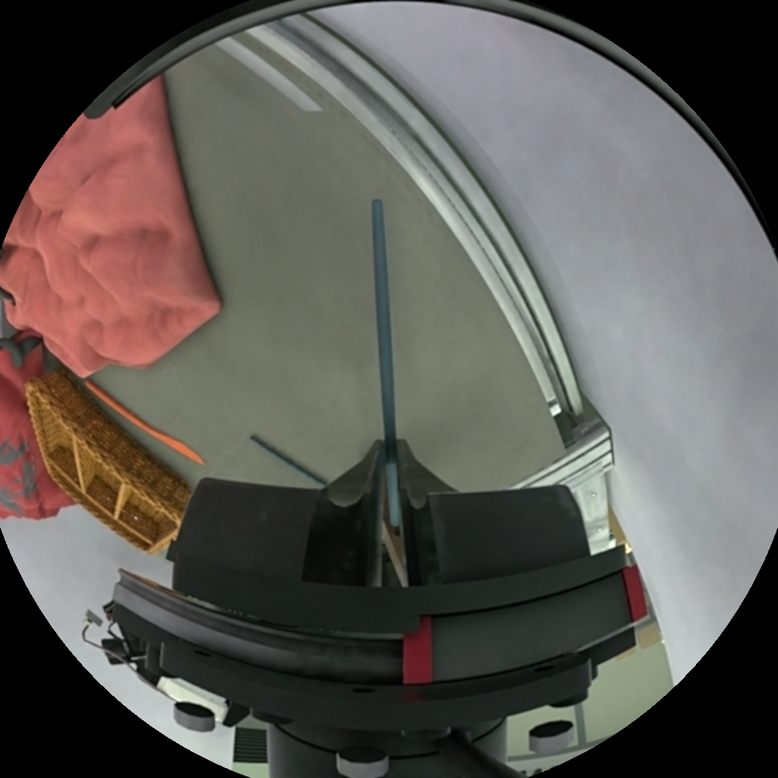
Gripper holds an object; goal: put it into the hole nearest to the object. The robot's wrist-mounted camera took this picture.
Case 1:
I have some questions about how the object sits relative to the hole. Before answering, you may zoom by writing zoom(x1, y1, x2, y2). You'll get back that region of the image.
zoom(360, 470, 460, 570)
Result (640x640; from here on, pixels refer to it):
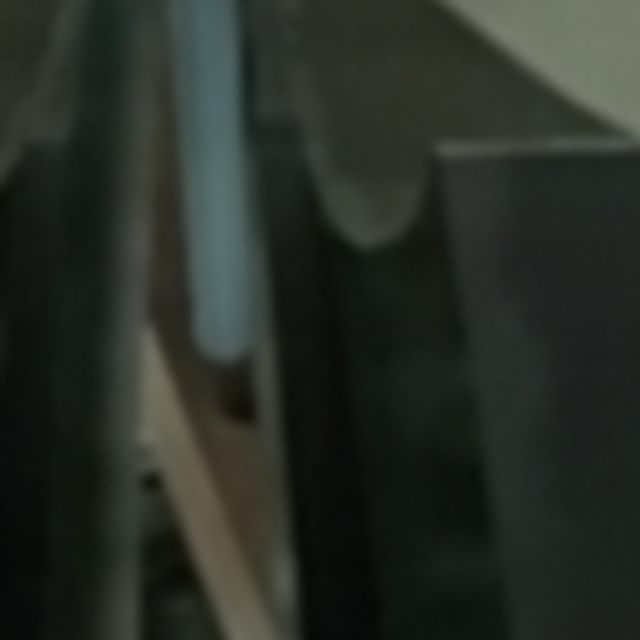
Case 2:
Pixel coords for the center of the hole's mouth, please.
(248, 394)
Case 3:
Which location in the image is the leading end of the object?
(226, 337)
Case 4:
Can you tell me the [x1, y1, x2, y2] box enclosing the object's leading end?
[197, 313, 255, 362]
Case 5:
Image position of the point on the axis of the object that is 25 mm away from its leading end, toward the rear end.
(220, 227)
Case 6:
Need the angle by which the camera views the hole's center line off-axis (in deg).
26
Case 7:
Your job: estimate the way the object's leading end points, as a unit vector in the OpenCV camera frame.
[0.04, 0.82, 0.58]
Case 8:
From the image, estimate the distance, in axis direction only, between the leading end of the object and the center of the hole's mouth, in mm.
2.9
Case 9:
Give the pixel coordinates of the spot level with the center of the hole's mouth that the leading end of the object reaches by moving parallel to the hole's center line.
(227, 349)
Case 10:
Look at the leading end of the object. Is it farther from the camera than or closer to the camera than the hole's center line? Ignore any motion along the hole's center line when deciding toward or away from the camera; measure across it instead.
Farther
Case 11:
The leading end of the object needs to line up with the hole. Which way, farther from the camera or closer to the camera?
Closer
